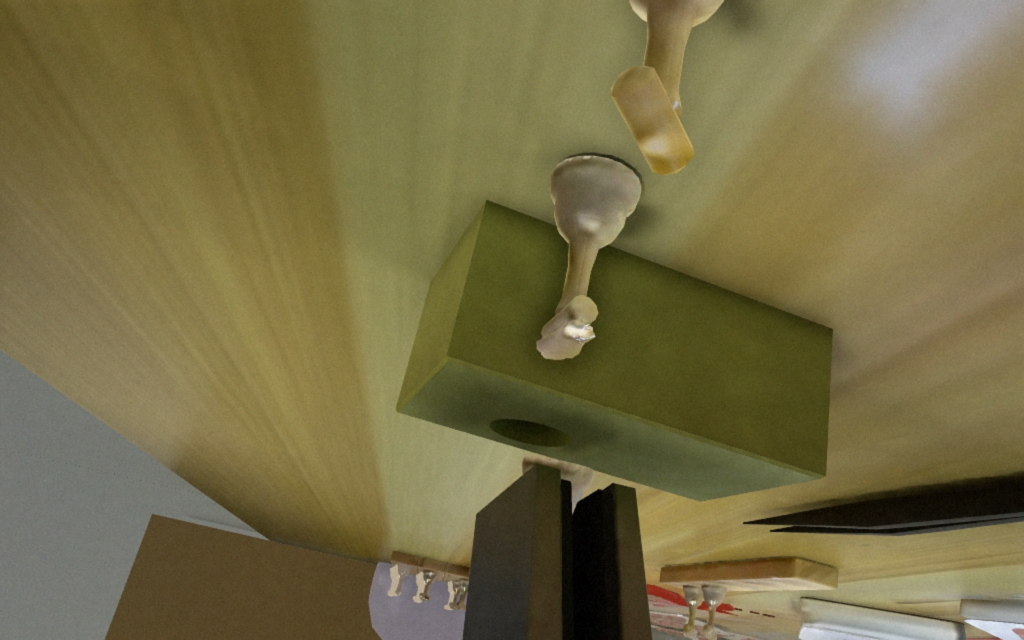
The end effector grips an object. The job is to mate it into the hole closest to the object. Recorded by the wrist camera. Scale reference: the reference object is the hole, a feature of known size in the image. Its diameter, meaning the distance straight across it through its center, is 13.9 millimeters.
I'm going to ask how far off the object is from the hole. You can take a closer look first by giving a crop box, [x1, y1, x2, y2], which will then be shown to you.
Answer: [390, 300, 660, 570]
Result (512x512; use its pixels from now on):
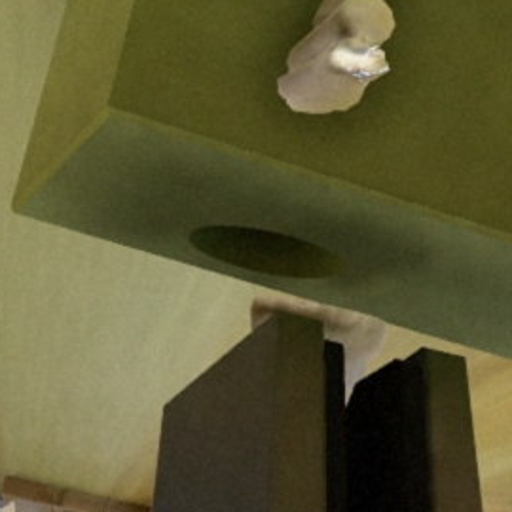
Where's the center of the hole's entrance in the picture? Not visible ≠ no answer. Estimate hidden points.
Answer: x=266, y=253
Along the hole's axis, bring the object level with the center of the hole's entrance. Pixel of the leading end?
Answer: x=326, y=273
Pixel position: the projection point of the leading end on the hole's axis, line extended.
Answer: x=258, y=291
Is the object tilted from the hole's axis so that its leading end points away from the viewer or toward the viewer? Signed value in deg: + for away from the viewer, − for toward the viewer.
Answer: -7.0
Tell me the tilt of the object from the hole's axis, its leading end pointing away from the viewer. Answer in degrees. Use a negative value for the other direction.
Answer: -7.0
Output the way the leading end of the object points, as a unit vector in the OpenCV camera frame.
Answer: [0.19, -0.94, 0.28]
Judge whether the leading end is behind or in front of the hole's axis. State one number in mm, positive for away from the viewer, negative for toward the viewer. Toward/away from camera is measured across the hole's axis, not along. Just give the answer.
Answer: 2.6
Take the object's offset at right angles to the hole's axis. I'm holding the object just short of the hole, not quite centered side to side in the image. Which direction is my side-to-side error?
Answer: Rightward.
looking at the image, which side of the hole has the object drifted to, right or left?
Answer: right
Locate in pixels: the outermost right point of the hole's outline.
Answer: x=345, y=269
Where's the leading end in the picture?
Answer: x=319, y=311
